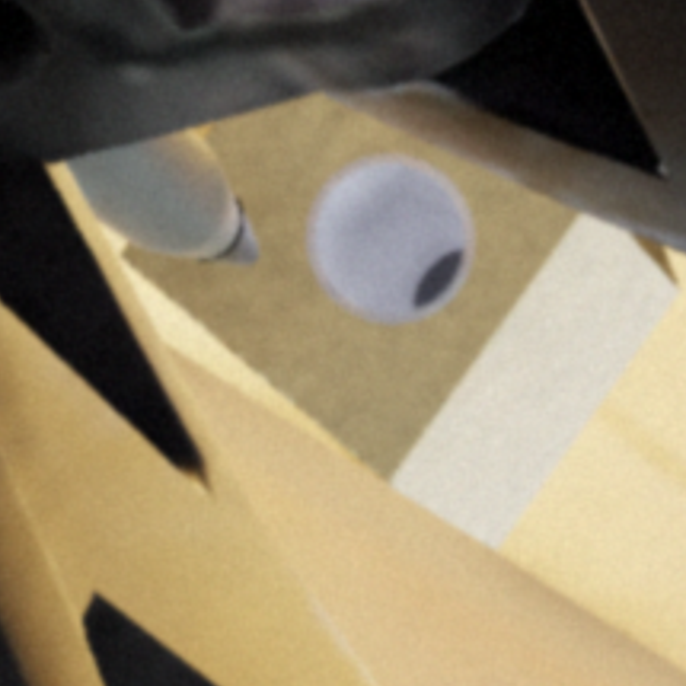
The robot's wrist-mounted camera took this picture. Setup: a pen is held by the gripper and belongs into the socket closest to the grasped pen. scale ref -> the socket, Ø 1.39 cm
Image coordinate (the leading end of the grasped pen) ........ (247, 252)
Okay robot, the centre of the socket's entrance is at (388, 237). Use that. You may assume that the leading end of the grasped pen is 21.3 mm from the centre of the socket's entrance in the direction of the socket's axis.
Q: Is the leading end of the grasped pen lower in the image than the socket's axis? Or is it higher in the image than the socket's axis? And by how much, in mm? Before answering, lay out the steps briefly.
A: Leading end at (247, 252), socket at (388, 237)
Gap along the axis ≈ 21.3 mm
Pushed straight in, it lands at (329, 313)
Its miss has a component of 64.6 px down in the image
Scale that way ≈ 11.03 px/mm
Offset = 64.6 / 11.03 = 5.9 mm
Final answer: 5.9 mm lower

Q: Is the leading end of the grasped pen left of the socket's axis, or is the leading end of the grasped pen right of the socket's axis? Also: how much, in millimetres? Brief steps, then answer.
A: Leading end at (247, 252), socket at (388, 237)
Gap along the axis ≈ 21.3 mm
Pushed straight in, it lands at (329, 313)
Its miss has a component of 72.9 px left
Scale that way ≈ 10.67 px/mm
Offset = 72.9 / 10.67 = 6.8 mm
Final answer: 6.8 mm left

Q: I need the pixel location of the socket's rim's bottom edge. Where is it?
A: (404, 313)

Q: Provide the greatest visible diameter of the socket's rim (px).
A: 152

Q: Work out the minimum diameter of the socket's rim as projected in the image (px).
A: 148

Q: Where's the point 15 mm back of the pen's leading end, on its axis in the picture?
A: (181, 201)

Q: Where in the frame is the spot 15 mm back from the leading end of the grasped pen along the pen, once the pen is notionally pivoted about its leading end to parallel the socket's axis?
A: (181, 204)

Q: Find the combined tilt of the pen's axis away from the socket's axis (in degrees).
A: 1
